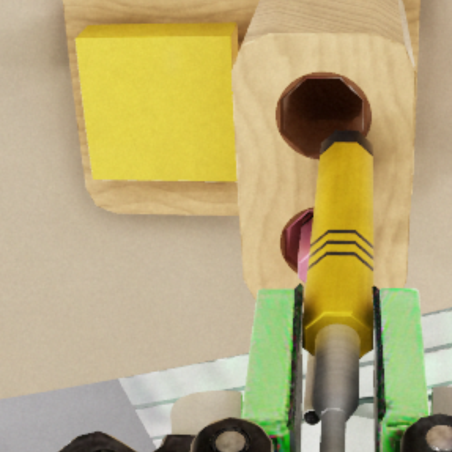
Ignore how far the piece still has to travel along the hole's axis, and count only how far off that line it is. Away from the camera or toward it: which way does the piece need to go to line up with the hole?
toward
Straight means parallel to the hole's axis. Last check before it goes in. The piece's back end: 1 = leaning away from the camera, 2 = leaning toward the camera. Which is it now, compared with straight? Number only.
1
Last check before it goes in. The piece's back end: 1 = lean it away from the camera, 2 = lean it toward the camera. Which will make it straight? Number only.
2
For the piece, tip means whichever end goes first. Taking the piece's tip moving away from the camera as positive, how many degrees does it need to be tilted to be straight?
2°
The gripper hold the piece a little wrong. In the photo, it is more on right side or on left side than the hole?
Right side
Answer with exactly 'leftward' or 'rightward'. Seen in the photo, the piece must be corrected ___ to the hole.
leftward
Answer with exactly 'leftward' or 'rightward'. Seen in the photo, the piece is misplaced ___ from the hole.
rightward
